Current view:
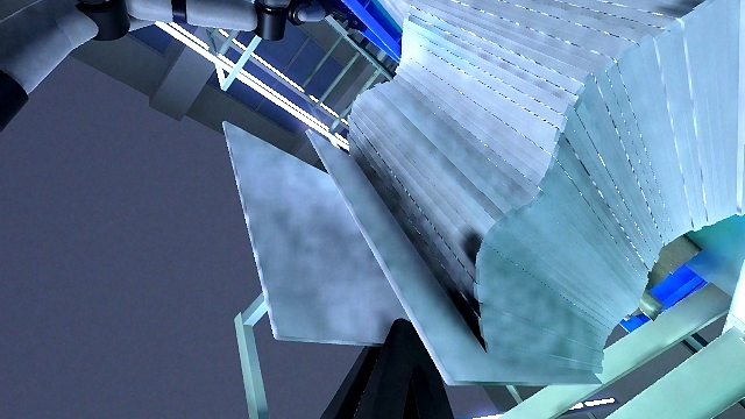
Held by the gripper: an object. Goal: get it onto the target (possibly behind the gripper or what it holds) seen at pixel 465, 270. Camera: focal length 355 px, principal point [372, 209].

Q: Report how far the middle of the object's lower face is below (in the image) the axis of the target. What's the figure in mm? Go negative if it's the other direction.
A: -35.1

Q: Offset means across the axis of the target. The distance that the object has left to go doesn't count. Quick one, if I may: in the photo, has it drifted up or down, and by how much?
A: Up, 35.1 mm

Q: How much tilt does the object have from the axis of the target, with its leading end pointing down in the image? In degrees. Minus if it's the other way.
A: 1

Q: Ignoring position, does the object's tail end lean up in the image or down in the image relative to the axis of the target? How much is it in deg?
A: Up, 1 degree

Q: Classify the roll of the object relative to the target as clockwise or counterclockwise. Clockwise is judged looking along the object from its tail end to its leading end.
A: Clockwise

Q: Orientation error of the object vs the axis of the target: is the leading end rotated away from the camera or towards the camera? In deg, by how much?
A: Towards, 1 degree

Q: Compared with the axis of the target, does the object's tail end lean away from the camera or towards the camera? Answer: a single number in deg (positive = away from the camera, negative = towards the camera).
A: 1

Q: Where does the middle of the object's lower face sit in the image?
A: [381, 248]

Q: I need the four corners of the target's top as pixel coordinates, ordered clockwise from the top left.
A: [303, 130], [471, 237], [600, 387], [445, 389]

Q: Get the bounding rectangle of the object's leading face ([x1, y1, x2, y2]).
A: [224, 119, 510, 353]

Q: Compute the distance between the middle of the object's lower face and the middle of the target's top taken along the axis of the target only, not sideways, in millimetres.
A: 22.8 mm

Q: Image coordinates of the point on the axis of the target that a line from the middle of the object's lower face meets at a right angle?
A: [430, 302]

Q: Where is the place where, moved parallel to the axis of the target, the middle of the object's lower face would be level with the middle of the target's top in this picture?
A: [412, 215]
